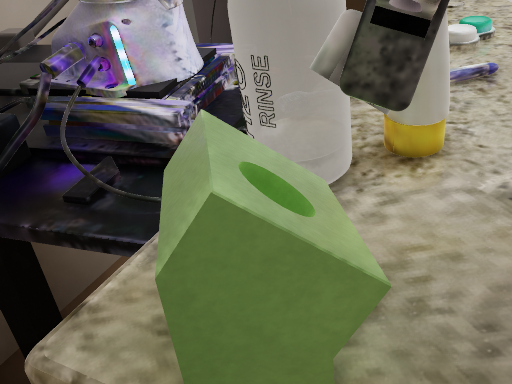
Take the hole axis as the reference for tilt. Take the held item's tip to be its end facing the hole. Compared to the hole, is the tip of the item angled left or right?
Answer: Right.
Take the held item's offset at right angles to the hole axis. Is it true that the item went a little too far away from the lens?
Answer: Yes
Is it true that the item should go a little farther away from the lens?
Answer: No
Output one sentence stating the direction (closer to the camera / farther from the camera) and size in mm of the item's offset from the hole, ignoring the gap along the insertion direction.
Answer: The item is 3 mm farther from the camera.
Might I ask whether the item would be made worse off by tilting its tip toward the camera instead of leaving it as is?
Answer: Yes
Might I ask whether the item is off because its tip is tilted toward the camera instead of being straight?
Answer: Yes
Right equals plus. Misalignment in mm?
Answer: 1 mm
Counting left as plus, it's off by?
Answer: -1 mm
